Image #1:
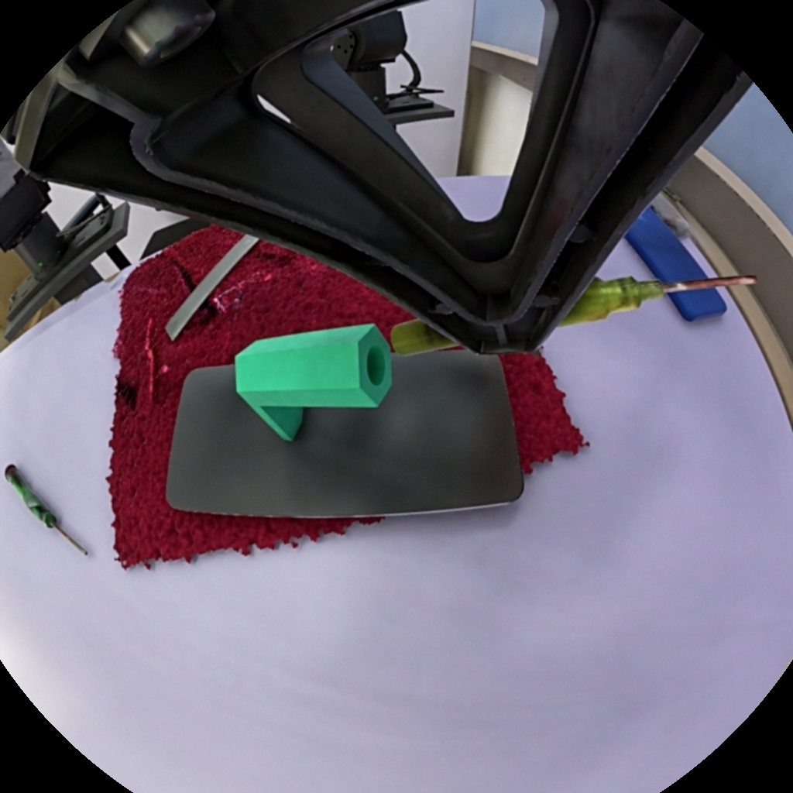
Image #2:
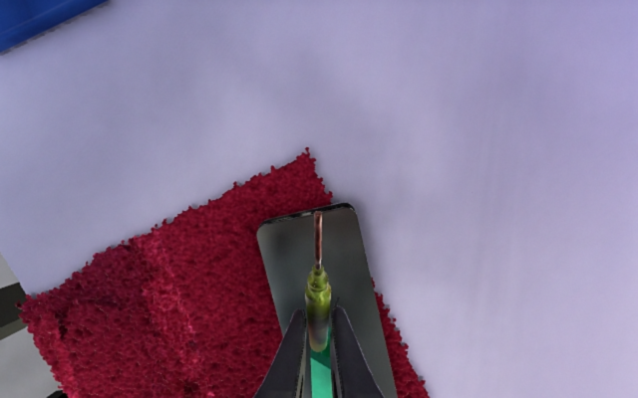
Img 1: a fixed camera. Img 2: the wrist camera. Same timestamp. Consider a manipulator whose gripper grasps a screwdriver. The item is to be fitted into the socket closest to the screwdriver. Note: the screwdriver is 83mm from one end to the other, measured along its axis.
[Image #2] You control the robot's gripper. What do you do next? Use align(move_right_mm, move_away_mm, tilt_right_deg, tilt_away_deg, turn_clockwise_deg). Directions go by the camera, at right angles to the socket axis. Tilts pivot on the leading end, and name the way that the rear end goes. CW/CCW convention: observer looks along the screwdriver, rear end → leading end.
align(5.4, 2.2, -1, 14, 0)
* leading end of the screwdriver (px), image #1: (399, 340)
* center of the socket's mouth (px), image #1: (376, 365)
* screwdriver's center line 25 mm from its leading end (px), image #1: (496, 318)
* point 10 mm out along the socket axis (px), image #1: (414, 363)
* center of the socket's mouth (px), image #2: (329, 346)
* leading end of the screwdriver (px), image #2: (318, 342)
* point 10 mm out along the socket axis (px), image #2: (330, 333)
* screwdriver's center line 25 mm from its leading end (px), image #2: (318, 318)
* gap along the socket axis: 6 mm
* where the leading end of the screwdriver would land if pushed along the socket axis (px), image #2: (318, 351)
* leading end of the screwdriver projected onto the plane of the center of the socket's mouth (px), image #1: (377, 342)
